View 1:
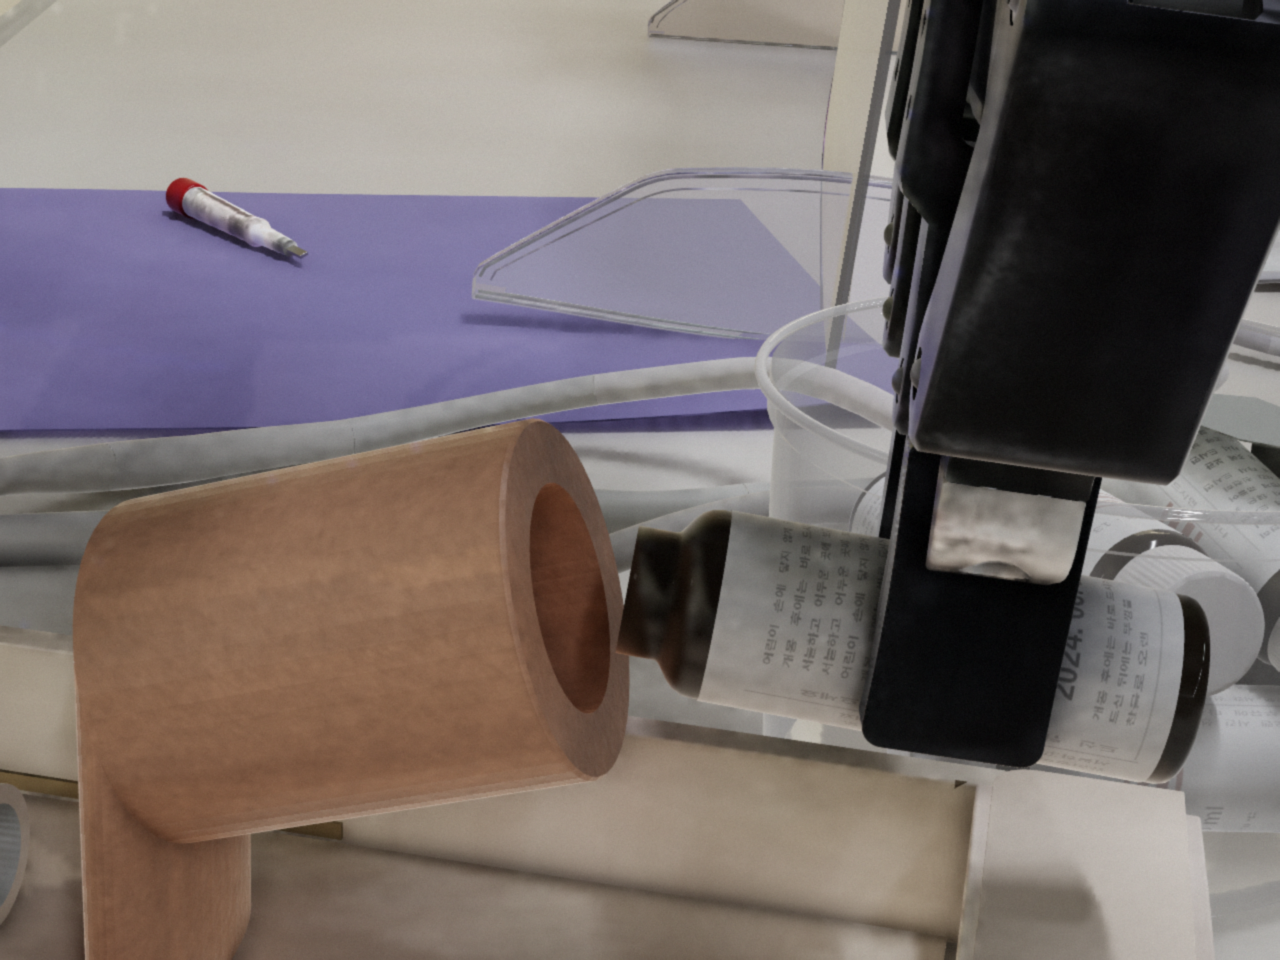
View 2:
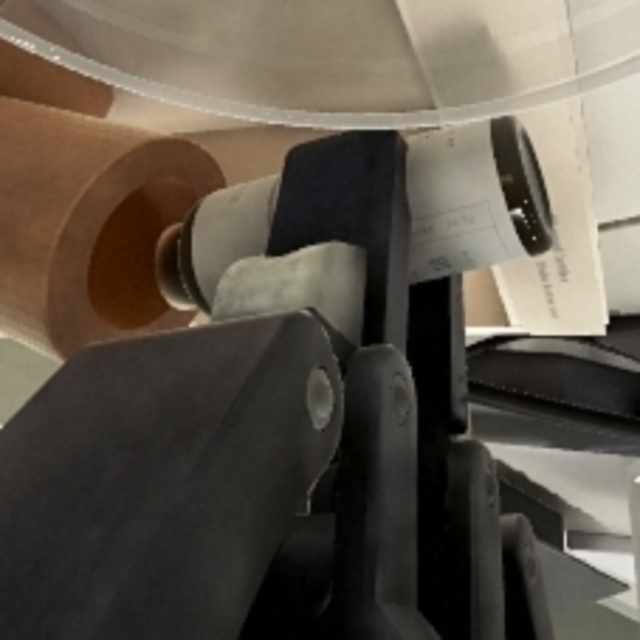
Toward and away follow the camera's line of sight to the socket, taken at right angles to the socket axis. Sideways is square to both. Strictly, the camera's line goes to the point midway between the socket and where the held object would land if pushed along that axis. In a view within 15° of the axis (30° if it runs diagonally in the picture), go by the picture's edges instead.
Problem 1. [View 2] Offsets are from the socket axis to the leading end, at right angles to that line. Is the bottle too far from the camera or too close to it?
Too far from the camera, by 1.0 mm.

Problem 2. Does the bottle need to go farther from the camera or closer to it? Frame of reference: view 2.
Closer to the camera, by 1.0 mm.

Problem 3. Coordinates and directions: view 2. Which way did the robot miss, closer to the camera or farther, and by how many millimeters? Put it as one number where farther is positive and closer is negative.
+1.0 mm

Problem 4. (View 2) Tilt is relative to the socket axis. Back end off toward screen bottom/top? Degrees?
Toward screen top, 26°

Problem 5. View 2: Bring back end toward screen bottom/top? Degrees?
Toward screen bottom, 26°
